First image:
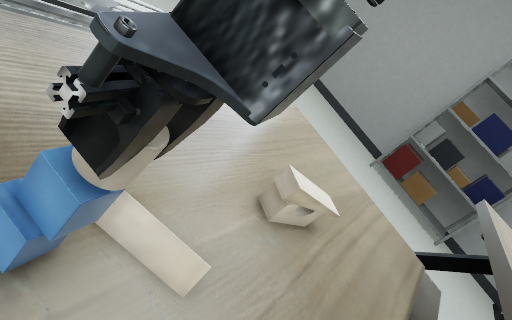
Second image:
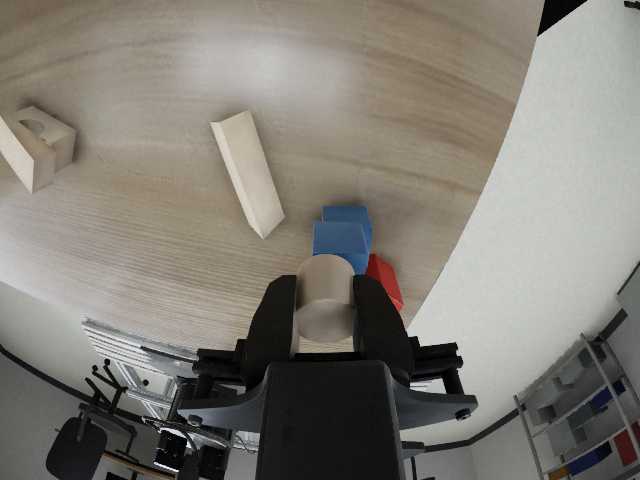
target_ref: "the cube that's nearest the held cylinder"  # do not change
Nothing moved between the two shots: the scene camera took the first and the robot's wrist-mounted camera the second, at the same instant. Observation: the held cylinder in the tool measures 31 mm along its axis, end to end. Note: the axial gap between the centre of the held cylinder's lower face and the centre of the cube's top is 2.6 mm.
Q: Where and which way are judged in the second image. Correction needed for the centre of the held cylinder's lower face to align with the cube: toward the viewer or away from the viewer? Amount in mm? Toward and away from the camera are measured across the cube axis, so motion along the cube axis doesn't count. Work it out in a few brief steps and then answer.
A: The second image: leading end at (325, 276), cube at (338, 275)
The first image: leading end at (103, 164), cube at (87, 169)
Let g be the gap along the axis, d the offset away from the second image's camera, and s the offset to the right in the second image
s ≈ -6.7 mm
In the second image it looks 0.1 mm out along the axis: 0.67 g + 0.74 d + 0.03 s = 0.1
In the first image it looks 4.5 mm across the axis (right is positive): -0.92 d - 0.4 s = 4.5
Solving: g = 2.6 mm, d = -2.0 mm
=> away, 2.0 mm
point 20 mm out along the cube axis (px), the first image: (109, 140)
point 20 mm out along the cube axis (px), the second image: (340, 304)
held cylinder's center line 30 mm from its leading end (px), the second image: (326, 322)
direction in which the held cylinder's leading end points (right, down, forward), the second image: [0.00, -0.55, 0.84]
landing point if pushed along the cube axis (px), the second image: (325, 273)
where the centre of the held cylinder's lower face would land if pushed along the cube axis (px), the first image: (101, 168)
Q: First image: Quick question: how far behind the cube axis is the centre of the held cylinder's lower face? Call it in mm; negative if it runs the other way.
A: +5.4
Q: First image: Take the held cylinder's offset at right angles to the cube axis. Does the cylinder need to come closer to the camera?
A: Yes.
